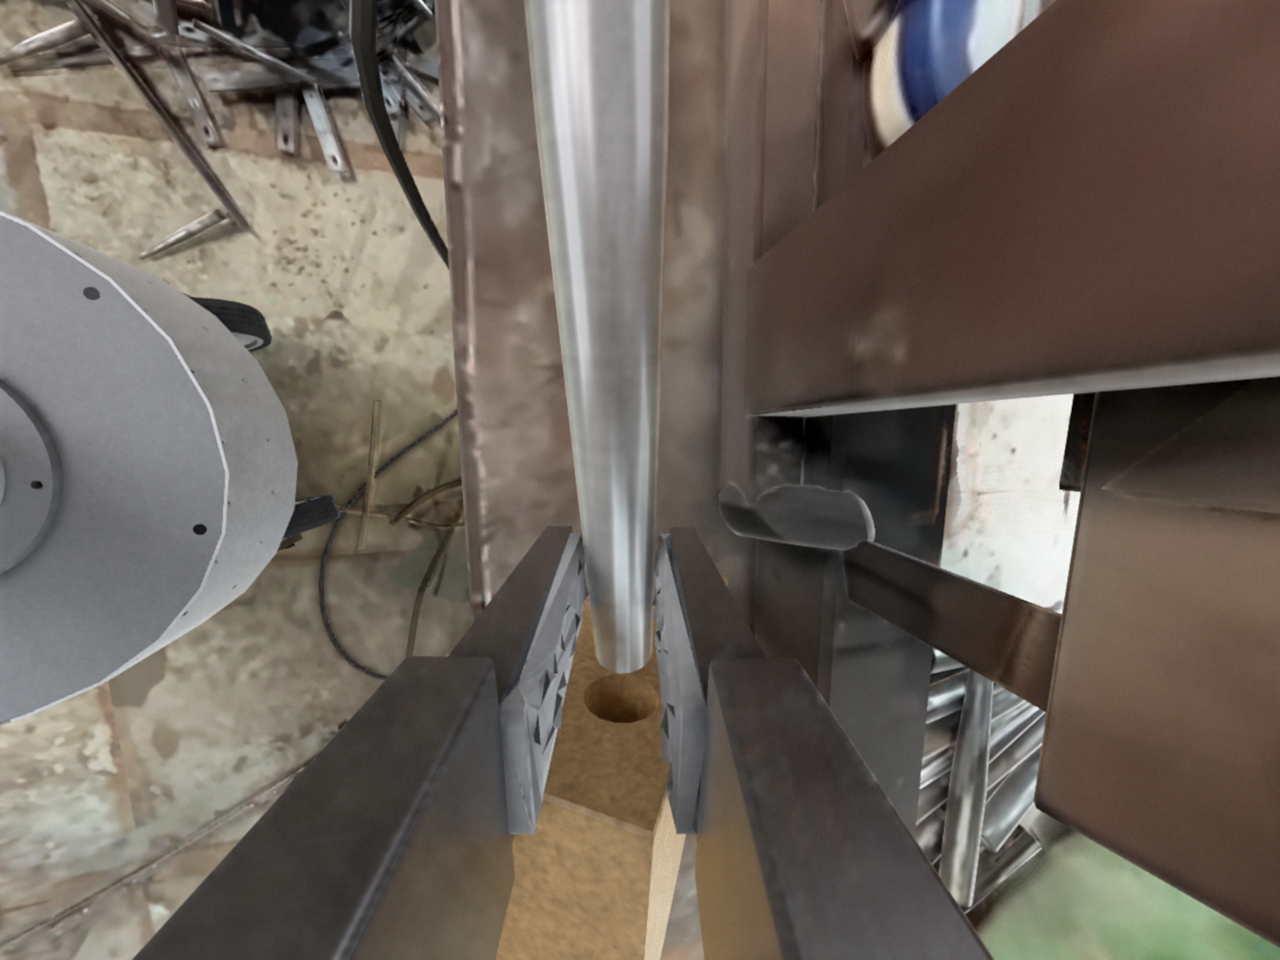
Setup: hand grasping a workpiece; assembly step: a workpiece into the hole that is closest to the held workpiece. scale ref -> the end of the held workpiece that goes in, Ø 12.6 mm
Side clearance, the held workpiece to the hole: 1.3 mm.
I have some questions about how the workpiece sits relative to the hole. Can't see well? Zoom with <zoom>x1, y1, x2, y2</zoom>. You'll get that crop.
<zoom>370, 420, 780, 830</zoom>
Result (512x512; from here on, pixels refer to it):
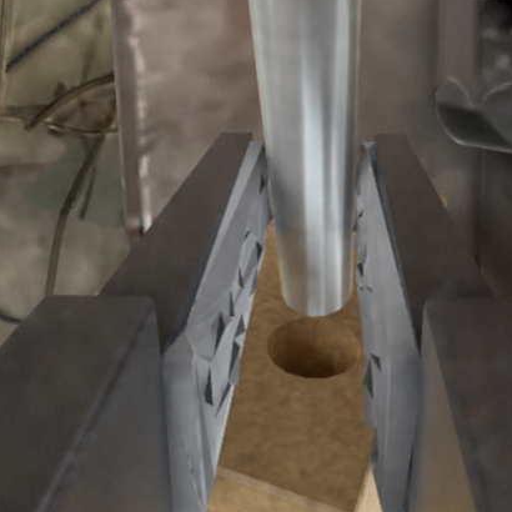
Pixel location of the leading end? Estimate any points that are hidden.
(317, 294)
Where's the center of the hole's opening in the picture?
(313, 345)
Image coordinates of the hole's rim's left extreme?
(266, 342)
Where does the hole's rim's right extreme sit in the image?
(361, 348)
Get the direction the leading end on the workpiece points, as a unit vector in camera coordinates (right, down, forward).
[0.02, 0.92, 0.40]
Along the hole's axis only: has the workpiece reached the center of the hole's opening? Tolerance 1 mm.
no
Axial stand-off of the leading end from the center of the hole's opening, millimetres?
9 mm
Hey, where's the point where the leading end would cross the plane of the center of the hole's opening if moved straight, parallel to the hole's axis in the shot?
(314, 347)
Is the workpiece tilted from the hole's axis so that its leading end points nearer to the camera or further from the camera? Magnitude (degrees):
17 degrees further
